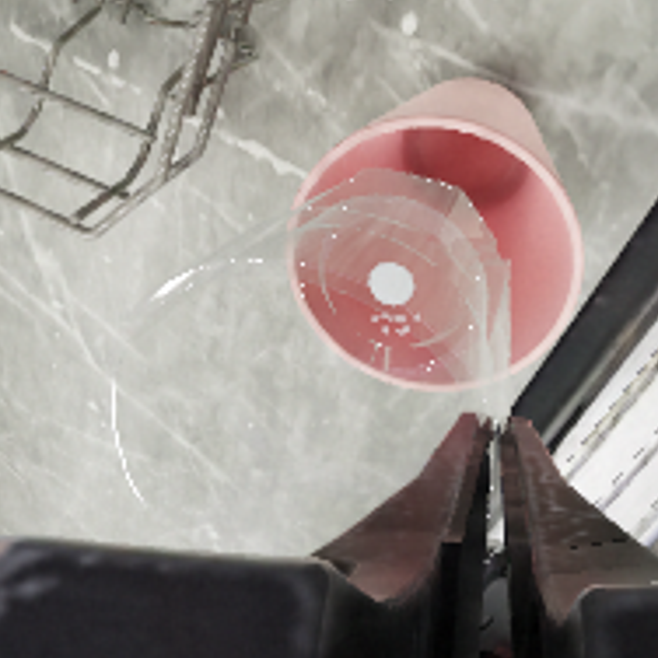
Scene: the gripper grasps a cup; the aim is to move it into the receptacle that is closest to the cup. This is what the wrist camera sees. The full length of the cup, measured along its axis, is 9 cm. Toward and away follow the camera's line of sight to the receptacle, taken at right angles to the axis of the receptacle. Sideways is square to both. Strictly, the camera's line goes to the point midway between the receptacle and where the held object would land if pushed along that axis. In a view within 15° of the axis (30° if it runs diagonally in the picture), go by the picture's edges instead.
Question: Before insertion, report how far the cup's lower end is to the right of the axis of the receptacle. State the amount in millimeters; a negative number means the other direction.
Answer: -8.5
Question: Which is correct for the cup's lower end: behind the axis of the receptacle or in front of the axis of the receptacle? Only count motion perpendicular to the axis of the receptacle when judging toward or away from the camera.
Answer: Behind
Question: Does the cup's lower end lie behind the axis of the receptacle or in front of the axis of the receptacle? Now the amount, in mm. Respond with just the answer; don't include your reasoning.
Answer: Behind, 5.1 mm
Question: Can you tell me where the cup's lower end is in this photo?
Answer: [396, 275]
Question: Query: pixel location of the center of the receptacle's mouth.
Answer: [431, 265]
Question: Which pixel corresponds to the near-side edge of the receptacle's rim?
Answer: [478, 135]
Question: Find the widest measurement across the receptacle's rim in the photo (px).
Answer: 281 px
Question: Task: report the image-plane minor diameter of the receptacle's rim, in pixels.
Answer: 254 px
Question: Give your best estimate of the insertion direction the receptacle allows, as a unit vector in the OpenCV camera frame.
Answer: [0.02, -0.51, 0.86]
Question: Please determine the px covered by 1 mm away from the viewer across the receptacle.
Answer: 3.1
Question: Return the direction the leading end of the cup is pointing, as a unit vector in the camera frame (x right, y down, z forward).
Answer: [0.08, -0.47, 0.88]
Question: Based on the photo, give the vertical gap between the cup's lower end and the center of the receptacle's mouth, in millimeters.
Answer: 3.2 mm
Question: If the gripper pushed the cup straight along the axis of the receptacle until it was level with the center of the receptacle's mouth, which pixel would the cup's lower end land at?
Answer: [398, 270]
